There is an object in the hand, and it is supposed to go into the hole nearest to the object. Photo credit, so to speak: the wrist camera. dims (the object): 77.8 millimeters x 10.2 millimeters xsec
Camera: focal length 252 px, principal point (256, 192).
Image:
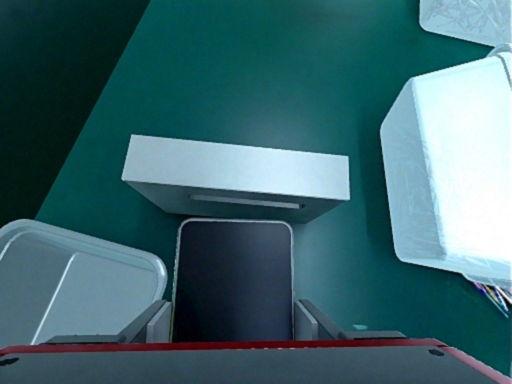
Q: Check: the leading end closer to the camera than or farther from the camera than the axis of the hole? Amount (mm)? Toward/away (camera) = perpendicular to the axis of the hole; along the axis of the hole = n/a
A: Unclear from this view: probably between 5 mm closer and 8 mm farther. A closer look or another angle would help.
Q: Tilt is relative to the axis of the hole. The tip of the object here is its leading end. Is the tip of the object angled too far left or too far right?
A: Too far left
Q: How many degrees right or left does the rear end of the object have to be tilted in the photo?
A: 3° left.
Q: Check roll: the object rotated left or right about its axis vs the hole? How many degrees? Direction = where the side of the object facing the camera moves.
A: 1 deg right
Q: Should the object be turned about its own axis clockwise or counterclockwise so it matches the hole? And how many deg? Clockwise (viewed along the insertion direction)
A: 1 deg counterclockwise
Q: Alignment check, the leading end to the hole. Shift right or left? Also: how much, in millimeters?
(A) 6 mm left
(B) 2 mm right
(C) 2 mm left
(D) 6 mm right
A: D
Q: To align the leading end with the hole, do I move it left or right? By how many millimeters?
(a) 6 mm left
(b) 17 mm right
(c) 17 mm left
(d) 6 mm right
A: d
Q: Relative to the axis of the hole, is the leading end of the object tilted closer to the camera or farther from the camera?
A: Closer
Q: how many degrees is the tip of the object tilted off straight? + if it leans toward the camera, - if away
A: +2°
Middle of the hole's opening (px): (246, 201)
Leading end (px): (237, 219)
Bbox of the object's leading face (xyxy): [186, 217, 285, 221]
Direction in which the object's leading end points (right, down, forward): [0.01, -0.97, 0.24]
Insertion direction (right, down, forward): [0.07, -0.96, 0.28]
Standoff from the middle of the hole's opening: 12 mm
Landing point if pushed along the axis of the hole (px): (238, 202)
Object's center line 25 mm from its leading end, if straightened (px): (233, 256)
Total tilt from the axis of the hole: 4 deg
